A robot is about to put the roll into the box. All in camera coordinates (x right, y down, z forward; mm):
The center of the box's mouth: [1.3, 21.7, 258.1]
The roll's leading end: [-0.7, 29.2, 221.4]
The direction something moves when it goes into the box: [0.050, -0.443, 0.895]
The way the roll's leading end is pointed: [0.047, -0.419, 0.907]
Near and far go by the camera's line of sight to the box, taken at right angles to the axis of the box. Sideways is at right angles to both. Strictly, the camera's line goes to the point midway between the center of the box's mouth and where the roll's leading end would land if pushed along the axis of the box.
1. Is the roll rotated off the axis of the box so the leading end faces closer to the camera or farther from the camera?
Farther
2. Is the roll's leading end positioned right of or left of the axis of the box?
Left
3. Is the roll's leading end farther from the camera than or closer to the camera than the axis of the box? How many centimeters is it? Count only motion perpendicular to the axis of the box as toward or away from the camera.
0.95 cm closer
